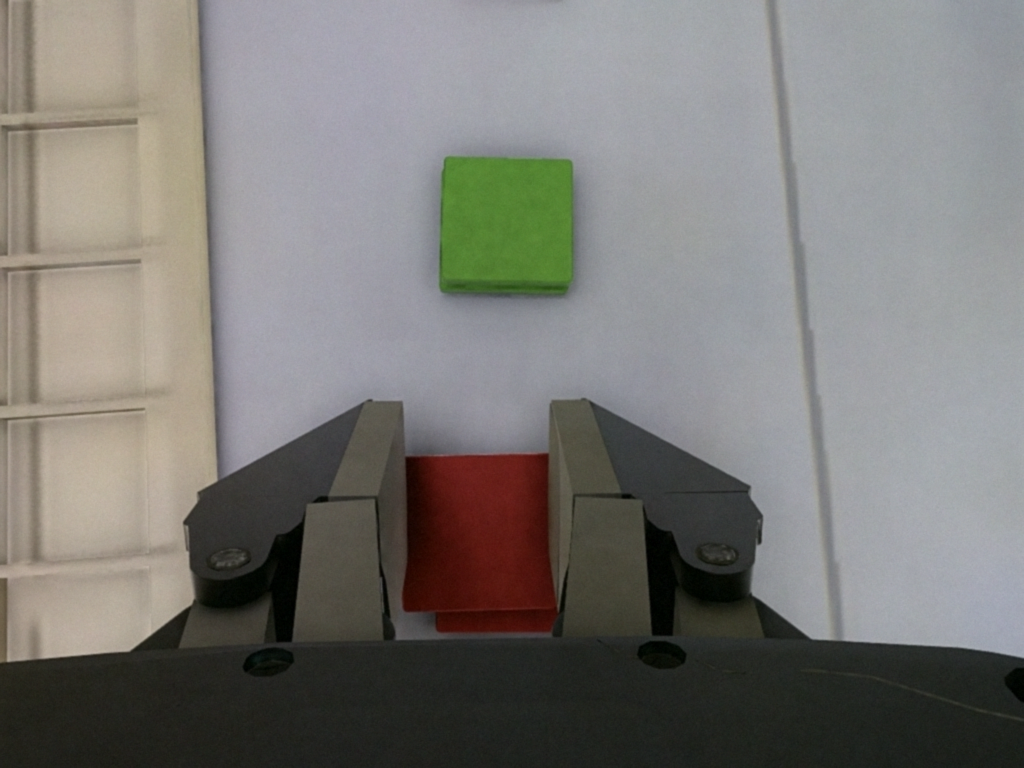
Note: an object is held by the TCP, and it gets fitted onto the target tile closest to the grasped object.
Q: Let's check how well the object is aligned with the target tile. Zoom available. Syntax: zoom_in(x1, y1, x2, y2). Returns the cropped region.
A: zoom_in(300, 380, 660, 740)
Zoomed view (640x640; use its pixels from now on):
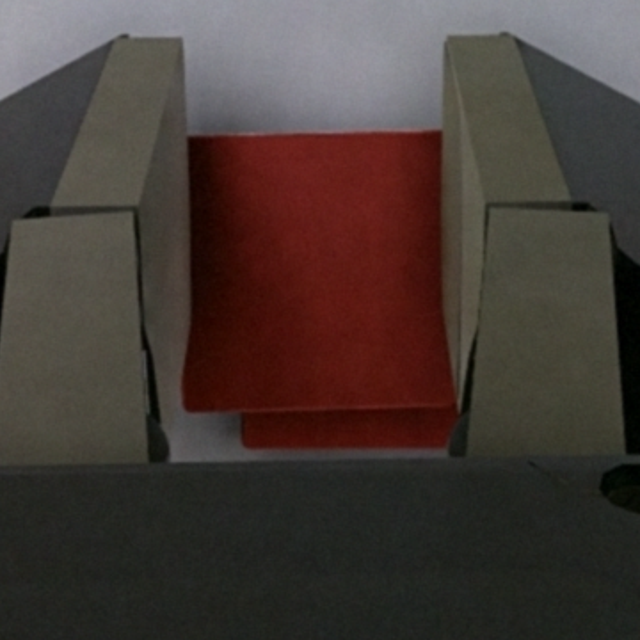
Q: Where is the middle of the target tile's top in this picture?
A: (364, 323)
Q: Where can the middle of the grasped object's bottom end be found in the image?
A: (317, 267)
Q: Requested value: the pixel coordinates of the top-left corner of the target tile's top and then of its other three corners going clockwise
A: (243, 199), (485, 200), (488, 450), (239, 450)
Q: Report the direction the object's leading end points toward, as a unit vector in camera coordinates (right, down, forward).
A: [-0.03, 0.05, 1.00]
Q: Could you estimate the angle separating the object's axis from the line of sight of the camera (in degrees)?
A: 6
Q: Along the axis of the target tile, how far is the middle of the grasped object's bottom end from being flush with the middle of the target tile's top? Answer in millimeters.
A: Can't tell exactly when looking along the axis: roughly 10 to 28 mm. A look from the side would settle it.
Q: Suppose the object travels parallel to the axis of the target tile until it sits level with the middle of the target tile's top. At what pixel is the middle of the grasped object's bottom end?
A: (317, 269)
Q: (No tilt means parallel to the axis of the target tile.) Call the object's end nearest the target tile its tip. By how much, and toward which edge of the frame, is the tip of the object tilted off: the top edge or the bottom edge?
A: 7° toward the top edge
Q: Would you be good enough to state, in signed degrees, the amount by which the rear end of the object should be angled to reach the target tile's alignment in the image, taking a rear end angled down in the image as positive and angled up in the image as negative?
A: -7°
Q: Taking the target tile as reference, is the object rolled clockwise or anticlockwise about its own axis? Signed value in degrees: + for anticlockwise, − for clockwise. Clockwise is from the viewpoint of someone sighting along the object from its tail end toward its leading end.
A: 2
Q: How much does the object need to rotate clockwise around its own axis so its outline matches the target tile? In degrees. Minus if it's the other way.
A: 2
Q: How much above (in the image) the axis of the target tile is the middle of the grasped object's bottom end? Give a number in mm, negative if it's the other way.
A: 5.6
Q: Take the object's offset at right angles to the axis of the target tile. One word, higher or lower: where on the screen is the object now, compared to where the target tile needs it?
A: higher
